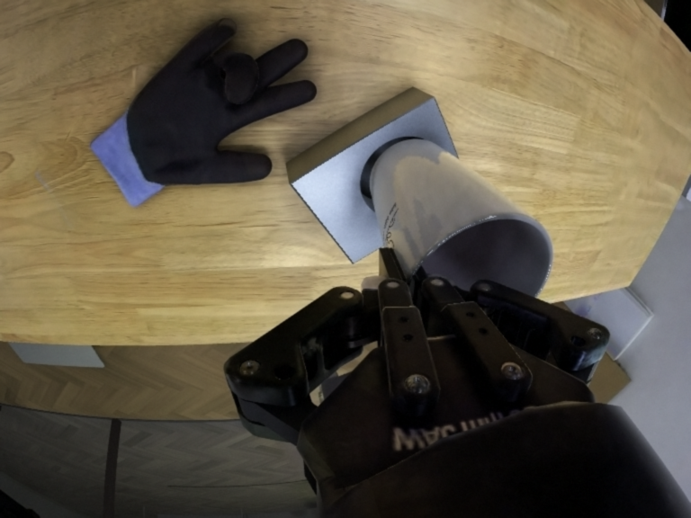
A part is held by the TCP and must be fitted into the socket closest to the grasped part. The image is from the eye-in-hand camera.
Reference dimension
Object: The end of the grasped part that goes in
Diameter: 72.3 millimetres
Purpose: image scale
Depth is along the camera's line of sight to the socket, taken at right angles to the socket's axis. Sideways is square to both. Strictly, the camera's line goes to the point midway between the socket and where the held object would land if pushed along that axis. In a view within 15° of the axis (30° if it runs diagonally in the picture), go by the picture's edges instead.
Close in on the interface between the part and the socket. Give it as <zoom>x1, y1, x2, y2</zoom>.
<zoom>300, 30, 560, 290</zoom>
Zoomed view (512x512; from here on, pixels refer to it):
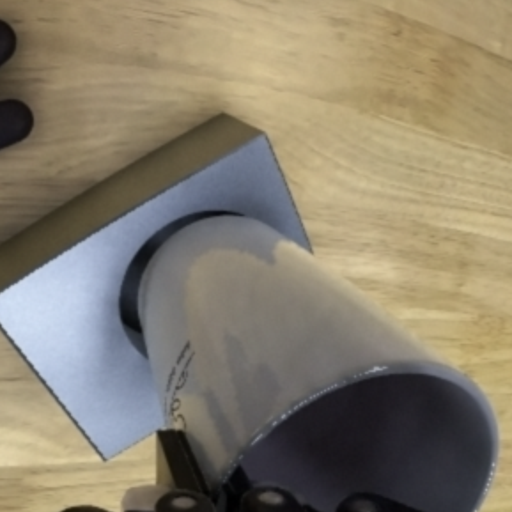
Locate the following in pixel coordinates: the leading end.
(221,295)
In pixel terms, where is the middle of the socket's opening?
(205,294)
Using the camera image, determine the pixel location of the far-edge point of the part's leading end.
(265,349)
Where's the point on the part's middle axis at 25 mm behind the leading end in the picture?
(240,323)
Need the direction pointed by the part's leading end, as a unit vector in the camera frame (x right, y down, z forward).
[-0.12, -0.60, 0.79]
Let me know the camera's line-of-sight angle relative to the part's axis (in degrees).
30
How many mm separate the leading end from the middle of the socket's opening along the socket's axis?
7 mm
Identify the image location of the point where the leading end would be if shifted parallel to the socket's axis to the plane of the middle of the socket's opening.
(214,288)
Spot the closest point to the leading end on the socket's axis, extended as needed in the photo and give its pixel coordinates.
(212,302)
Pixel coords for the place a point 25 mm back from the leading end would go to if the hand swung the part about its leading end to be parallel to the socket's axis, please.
(246,324)
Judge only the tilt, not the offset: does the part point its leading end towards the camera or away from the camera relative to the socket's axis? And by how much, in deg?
6° away
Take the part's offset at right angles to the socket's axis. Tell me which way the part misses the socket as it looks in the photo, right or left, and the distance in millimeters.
Right, 5 millimeters
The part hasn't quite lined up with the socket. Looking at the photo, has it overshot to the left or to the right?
It has overshot to the right.
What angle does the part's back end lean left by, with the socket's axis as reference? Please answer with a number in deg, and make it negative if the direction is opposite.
+3
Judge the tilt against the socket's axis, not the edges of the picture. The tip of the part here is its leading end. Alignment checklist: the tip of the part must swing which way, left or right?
left
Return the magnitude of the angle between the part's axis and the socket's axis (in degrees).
6
